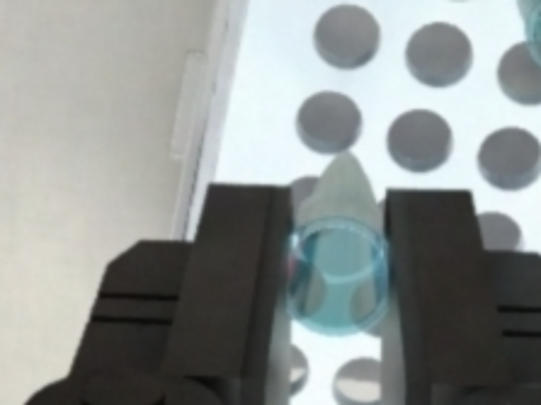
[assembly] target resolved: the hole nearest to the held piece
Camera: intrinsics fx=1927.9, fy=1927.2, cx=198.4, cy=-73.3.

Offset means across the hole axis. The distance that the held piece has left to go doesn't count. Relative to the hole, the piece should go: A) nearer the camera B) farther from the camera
A
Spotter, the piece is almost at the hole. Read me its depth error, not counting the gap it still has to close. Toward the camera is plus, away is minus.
-2.7 mm
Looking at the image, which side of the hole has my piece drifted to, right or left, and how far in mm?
Right, 2.0 mm
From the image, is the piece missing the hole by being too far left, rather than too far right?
No
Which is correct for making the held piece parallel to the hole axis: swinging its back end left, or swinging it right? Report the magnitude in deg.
Right, 1°
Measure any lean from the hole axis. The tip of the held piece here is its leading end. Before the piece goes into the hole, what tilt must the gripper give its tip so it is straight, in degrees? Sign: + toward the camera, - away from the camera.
+13°
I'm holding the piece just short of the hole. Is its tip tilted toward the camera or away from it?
Away from the camera.
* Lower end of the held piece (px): (346, 156)
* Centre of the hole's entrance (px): (329, 122)
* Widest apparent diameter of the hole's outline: 66 px
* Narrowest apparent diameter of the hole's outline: 62 px
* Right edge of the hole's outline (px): (362, 123)
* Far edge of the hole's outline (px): (328, 154)
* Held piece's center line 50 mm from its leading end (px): (340, 230)
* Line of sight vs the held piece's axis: 7°
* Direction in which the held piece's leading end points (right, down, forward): [0.09, -0.01, 1.00]
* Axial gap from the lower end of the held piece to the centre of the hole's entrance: 3.4 mm
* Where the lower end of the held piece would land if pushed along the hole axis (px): (346, 145)
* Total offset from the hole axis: 3.4 mm
